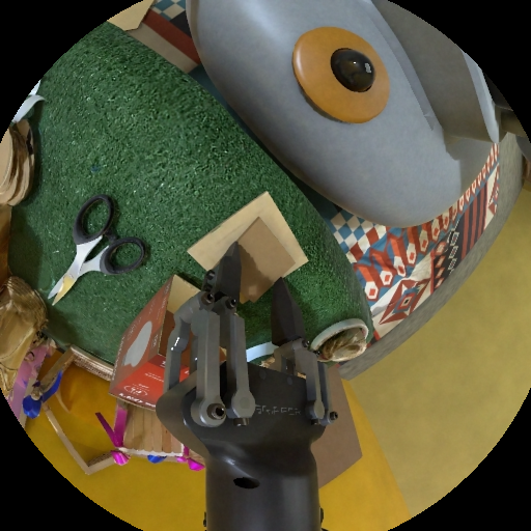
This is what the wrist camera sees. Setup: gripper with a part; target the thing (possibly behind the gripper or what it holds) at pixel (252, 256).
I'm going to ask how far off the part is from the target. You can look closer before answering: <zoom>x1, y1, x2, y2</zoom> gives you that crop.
<zoom>130, 110, 350, 330</zoom>
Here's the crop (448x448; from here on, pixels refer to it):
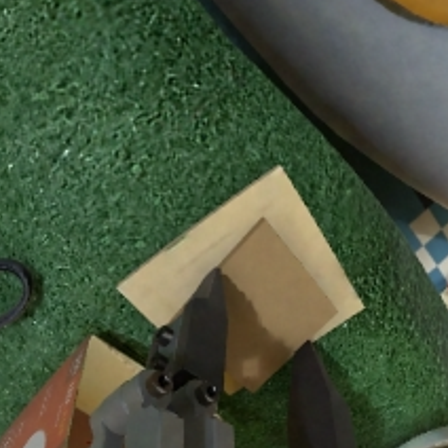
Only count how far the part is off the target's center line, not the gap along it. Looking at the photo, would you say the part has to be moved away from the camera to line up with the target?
No
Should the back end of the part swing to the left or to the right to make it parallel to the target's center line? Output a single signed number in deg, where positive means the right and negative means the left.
-1.1
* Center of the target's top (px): (250, 297)
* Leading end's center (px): (255, 311)
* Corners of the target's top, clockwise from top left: (114, 288), (280, 165), (369, 307), (230, 396)
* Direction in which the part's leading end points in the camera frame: [-0.23, -0.51, 0.83]
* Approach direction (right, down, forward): [-0.22, -0.54, 0.81]
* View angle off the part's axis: 32.3°
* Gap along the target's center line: 1.7 mm
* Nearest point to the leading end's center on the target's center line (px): (251, 300)
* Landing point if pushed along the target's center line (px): (255, 309)
